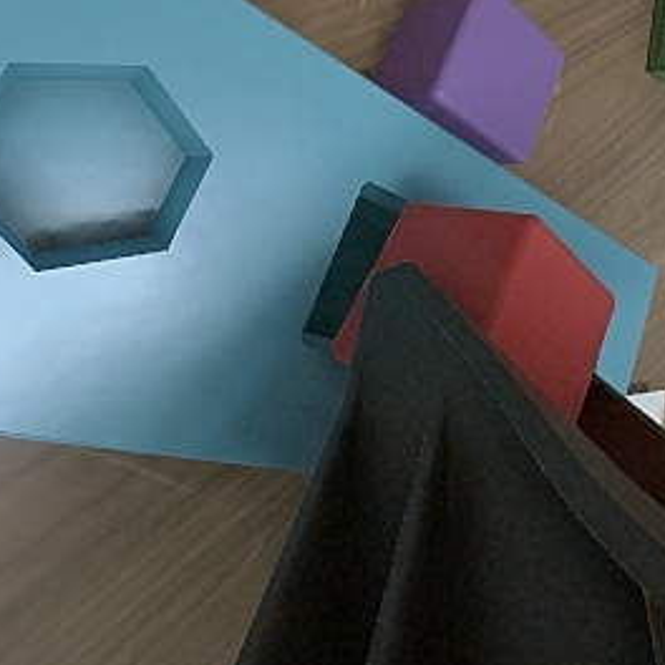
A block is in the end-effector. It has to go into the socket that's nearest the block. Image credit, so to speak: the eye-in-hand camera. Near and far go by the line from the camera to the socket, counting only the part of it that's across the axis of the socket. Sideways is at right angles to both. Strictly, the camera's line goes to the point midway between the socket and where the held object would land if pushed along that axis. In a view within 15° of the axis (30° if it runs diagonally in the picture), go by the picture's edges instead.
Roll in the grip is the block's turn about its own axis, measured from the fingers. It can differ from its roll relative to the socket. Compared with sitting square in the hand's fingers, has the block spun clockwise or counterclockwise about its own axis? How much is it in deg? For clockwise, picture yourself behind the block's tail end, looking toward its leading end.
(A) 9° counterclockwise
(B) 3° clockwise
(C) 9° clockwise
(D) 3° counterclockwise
C

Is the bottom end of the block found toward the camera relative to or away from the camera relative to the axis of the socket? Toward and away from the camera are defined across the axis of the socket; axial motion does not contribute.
Away

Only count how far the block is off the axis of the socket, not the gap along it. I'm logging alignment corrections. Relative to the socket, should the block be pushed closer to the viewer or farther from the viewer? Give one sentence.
It should be pushed closer to the viewer.

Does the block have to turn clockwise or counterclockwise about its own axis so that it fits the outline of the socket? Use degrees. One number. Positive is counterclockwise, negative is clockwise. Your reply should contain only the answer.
9

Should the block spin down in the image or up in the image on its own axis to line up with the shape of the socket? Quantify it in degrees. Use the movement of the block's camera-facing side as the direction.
Down, 9°

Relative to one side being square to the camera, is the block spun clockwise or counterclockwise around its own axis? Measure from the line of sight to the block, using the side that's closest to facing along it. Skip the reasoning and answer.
Clockwise

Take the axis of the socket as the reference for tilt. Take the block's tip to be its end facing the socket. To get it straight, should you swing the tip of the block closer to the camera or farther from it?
farther

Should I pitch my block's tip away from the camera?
Yes.

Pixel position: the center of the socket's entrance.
(398, 284)

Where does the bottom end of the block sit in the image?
(420, 305)

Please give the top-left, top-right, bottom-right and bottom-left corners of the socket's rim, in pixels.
(365, 178), (478, 237), (429, 380), (297, 343)

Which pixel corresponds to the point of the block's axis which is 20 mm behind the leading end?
(476, 323)

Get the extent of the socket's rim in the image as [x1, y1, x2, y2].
[297, 178, 478, 380]

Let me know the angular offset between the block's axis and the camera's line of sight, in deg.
44°

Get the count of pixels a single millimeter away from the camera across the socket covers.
3.1

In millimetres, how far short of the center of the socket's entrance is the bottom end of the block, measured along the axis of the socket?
4.5 mm

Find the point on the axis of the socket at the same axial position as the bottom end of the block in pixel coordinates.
(408, 287)

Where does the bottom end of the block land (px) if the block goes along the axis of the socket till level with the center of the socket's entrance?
(410, 302)

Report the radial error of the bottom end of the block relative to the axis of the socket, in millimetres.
6.5 mm
